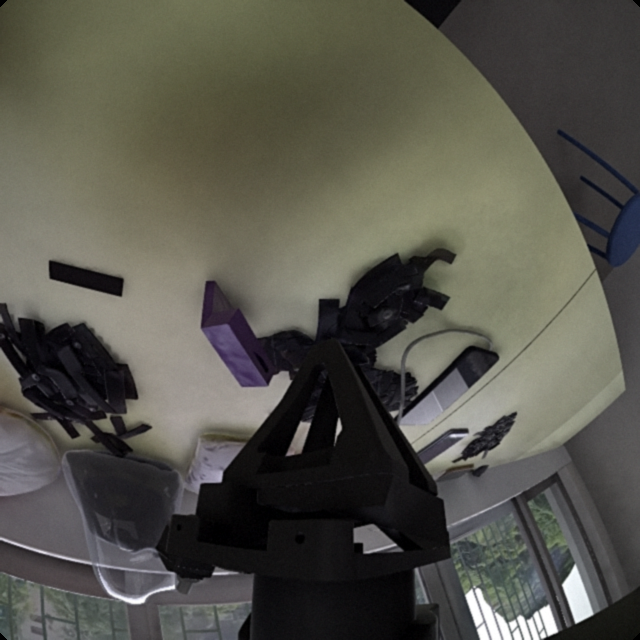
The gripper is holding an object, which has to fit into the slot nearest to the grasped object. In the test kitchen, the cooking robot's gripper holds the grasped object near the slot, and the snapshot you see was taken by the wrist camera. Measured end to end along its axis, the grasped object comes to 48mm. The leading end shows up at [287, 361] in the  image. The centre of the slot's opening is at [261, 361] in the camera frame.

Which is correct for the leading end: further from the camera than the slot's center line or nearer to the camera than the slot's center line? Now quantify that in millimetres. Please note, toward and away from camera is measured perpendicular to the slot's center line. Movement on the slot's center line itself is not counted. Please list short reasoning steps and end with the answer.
Leading end at [287, 361], slot at [261, 361]
Gap along the axis ≈ 13.5 mm
Pushed straight in, it lands at [267, 362]
Its miss has a component of 5.8 px further from the camera
Scale that way ≈ 0.97 px/mm
Offset = 5.8 / 0.97 = 6.0 mm
Final answer: further, 6.0 mm
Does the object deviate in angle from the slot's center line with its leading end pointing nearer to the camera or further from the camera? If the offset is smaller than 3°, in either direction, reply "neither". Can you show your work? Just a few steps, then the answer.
Leading end at [287, 361]
30 mm back along its center line: [332, 357]
If it were straight, that would be at [336, 356]
The difference has a component of 3.7 px nearer to the camera
At about 0.7 px/mm, that's 3.7 / 0.7 = 5.3 mm
Its back end leans asin(5.3 / 30) = 10° that way, so its leading end points further from the camera
Final answer: further
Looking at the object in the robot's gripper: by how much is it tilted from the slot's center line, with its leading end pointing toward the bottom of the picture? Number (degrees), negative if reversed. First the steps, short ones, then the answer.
Leading end at [287, 361]
30 mm back along its center line: [332, 357]
If it were straight, that would be at [336, 356]
The difference has a component of 0.2 px toward the bottom of the picture
At about 1.94 px/mm, that's 0.2 / 1.94 = 0.1 mm
Its back end leans asin(0.1 / 30) = 0° that way
Final answer: 0
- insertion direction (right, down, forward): [-0.91, 0.13, 0.39]
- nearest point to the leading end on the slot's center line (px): [281, 359]
